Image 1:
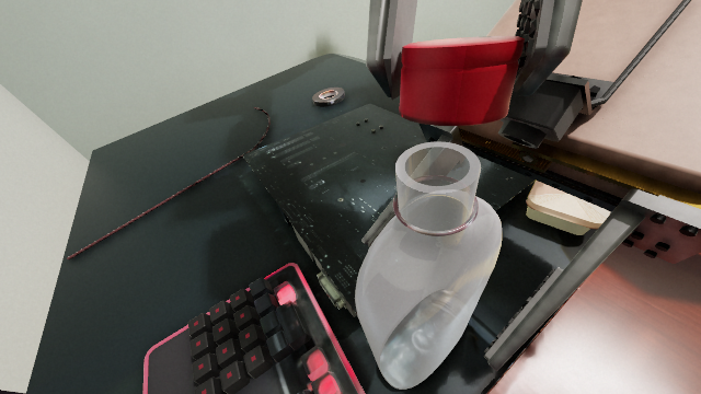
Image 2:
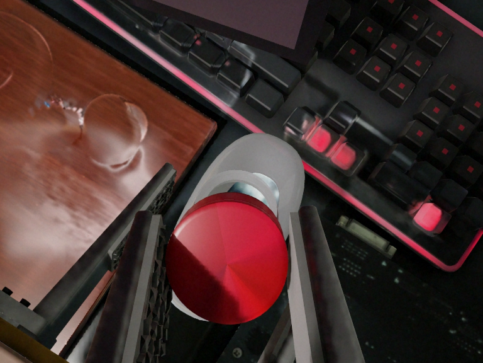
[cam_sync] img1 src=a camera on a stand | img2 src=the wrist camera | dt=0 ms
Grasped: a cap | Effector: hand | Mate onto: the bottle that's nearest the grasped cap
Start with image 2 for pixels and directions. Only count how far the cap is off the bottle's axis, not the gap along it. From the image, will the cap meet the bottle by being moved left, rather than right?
No
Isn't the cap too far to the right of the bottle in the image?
No
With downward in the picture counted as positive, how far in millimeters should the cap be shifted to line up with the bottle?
-11.2 mm
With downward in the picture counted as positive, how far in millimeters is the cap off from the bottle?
+11.2 mm
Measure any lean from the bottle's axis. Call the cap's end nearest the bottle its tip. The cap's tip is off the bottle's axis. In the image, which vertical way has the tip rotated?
Up
